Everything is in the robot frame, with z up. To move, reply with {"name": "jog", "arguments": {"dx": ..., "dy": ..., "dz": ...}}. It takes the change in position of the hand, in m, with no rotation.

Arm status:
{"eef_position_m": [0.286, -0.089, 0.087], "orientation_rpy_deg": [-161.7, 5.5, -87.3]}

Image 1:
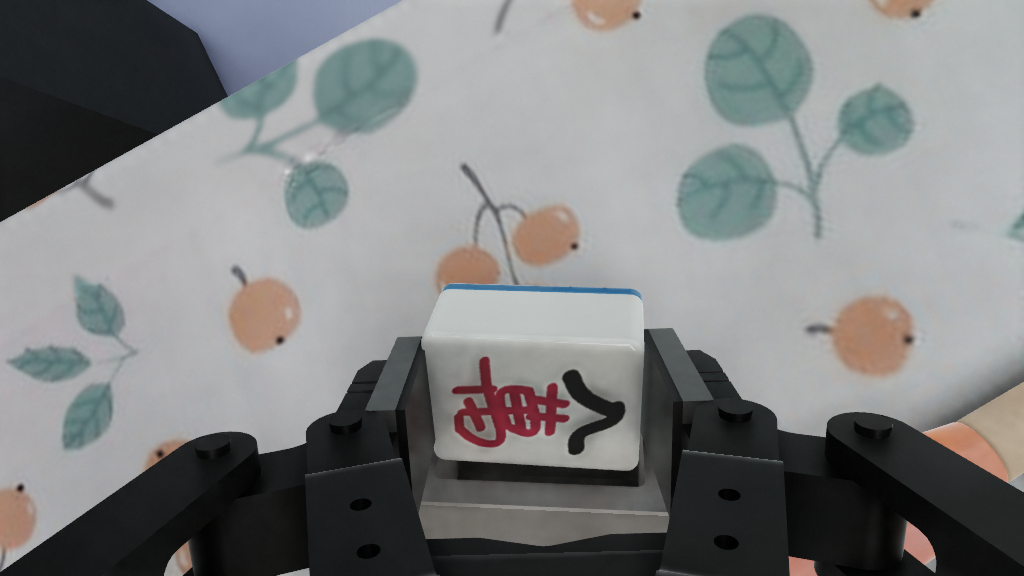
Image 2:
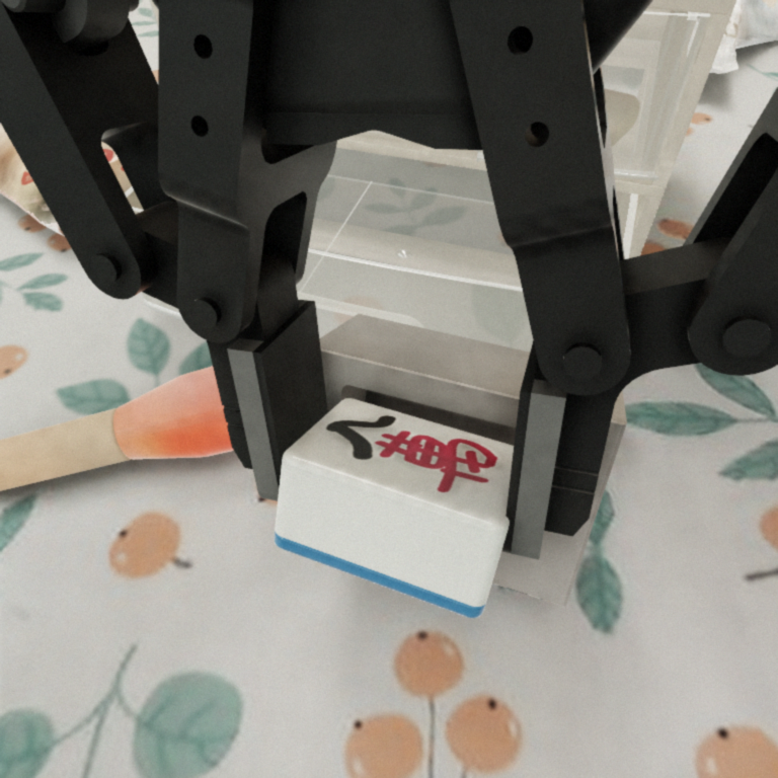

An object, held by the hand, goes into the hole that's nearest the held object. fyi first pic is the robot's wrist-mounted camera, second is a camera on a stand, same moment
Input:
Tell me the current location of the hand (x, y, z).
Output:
[0.286, -0.089, 0.087]
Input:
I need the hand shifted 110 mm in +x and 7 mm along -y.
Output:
{"name": "jog", "arguments": {"dx": 0.110, "dy": -0.007, "dz": 0.000}}
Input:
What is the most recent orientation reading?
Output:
[-161.7, 5.5, -87.3]
